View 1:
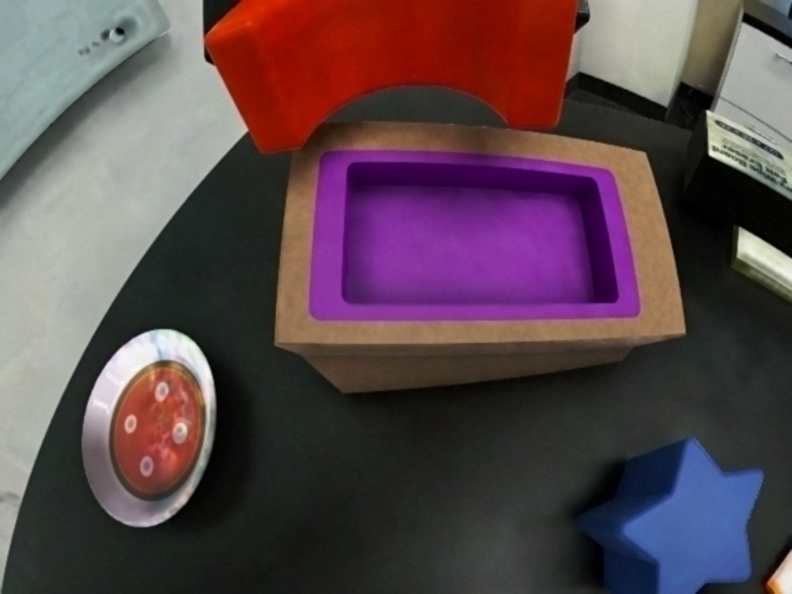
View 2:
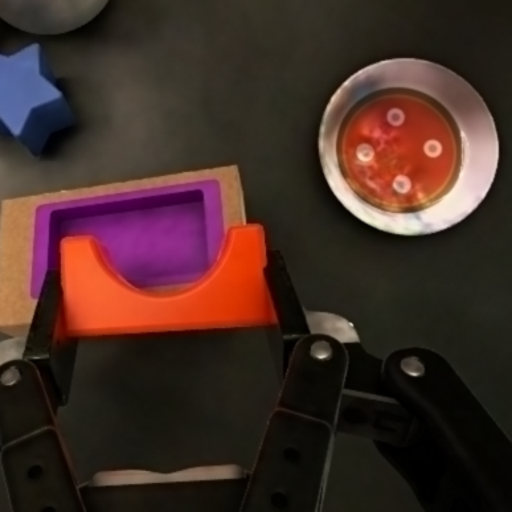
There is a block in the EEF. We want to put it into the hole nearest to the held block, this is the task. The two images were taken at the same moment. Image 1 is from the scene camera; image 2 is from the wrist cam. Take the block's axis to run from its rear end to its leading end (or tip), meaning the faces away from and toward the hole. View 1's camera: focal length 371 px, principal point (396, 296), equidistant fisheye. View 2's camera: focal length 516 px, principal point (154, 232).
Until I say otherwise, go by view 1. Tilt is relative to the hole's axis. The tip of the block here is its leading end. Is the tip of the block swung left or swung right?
It's swung right.
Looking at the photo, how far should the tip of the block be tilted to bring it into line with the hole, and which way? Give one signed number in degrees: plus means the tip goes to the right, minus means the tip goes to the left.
-13°
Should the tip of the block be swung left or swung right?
It should be swung left.
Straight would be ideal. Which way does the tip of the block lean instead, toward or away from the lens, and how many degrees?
Toward the lens, 10°
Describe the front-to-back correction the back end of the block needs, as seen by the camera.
Leaning toward the camera
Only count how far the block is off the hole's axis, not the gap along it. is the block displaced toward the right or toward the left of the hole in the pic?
toward the left
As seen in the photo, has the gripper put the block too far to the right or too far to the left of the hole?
It has put it too far to the left.
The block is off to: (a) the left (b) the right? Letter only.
a
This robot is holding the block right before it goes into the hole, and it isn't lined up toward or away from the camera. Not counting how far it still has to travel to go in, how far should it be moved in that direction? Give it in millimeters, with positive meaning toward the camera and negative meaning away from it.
+18.3 mm
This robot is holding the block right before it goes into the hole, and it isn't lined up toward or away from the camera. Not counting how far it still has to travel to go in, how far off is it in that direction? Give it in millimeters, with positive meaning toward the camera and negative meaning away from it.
-18.3 mm
